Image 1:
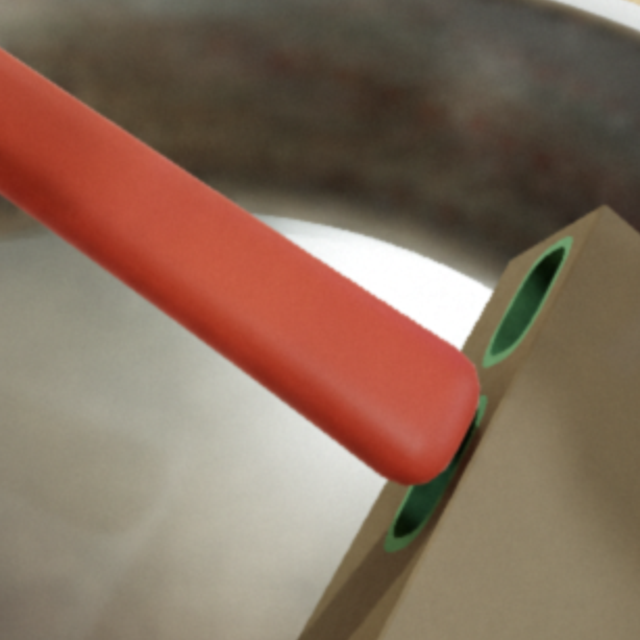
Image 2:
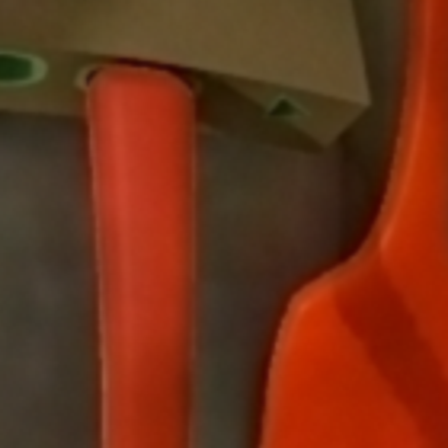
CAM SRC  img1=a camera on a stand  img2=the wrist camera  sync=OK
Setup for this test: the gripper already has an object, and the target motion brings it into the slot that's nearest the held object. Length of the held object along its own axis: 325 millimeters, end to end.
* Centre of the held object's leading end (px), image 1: [458, 437]
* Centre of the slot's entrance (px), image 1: [436, 471]
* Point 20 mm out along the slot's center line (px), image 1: [320, 378]
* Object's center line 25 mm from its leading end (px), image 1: [298, 326]
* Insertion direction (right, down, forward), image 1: [0.77, 0.62, 0.13]
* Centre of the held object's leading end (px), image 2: [139, 72]
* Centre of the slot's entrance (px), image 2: [139, 83]
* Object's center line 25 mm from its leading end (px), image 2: [143, 189]
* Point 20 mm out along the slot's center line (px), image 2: [144, 168]
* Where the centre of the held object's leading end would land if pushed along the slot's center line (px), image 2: [138, 63]
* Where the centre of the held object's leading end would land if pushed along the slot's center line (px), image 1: [472, 448]
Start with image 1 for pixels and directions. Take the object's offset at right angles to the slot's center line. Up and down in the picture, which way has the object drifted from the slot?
Up
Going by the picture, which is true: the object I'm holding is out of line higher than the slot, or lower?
higher
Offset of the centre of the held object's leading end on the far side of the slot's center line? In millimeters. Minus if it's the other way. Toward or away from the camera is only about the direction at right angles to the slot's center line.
-5
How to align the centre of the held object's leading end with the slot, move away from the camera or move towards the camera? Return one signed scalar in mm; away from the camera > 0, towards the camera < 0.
+5
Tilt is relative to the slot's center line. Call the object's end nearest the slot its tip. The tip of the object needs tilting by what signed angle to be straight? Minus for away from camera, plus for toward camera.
-5°
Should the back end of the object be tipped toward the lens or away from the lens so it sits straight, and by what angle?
Toward the lens, 5°
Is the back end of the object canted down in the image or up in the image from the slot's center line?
Down
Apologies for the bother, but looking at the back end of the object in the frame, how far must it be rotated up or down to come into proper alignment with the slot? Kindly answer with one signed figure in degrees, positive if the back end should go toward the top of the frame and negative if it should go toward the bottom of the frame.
+4°
